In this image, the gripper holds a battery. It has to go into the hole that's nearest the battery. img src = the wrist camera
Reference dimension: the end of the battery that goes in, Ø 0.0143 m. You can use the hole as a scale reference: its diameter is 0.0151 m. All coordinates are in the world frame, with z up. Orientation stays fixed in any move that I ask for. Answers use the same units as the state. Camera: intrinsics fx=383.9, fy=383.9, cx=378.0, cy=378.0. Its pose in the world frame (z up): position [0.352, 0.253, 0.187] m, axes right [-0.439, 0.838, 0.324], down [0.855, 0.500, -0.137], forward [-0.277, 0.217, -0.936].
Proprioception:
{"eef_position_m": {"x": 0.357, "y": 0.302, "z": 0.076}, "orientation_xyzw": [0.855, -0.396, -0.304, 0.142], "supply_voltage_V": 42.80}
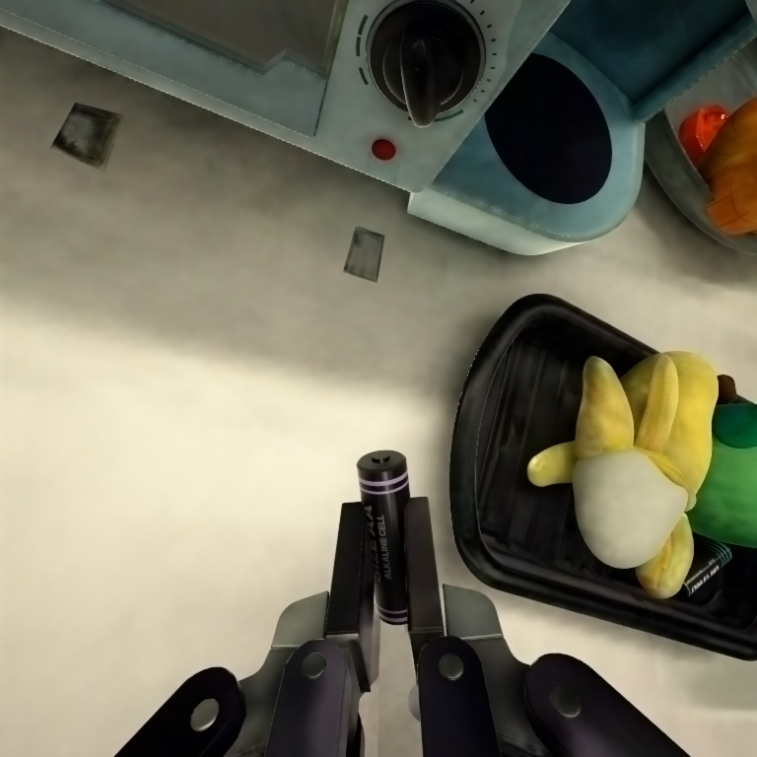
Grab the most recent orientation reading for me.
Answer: [0.855, -0.396, -0.304, 0.142]
